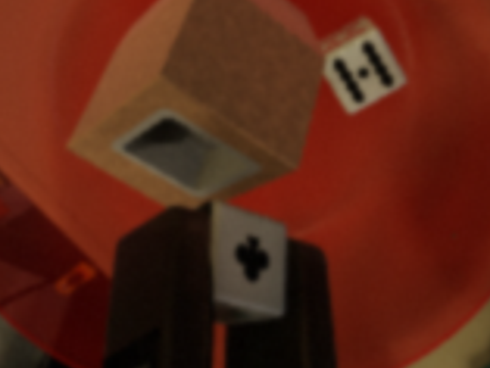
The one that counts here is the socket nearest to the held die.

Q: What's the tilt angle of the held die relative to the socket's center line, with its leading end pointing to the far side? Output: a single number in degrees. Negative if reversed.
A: -7

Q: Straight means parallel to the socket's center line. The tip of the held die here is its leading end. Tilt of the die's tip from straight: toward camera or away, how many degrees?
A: Toward, 7°

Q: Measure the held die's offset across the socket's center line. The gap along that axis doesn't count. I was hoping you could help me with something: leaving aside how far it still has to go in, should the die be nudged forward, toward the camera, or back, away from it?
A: forward

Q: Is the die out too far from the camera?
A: Yes

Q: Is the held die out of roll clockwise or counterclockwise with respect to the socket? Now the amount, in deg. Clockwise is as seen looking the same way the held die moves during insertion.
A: clockwise, 6°

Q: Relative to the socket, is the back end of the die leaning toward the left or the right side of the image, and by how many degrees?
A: Toward the right side, 12 degrees

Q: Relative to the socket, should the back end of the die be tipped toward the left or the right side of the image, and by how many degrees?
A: Toward the left side, 12 degrees

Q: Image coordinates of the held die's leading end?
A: (223, 218)

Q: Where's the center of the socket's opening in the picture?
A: (183, 157)

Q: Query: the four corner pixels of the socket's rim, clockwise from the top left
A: (120, 147), (170, 114), (251, 166), (195, 193)

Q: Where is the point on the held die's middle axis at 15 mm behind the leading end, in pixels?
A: (215, 307)

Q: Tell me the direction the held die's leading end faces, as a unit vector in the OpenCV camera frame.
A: [0.07, -0.89, 0.45]

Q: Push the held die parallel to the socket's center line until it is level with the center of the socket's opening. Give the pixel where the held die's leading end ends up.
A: (235, 181)

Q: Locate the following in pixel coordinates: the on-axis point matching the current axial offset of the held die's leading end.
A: (169, 194)

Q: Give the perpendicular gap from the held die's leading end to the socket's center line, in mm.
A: 10.2 mm
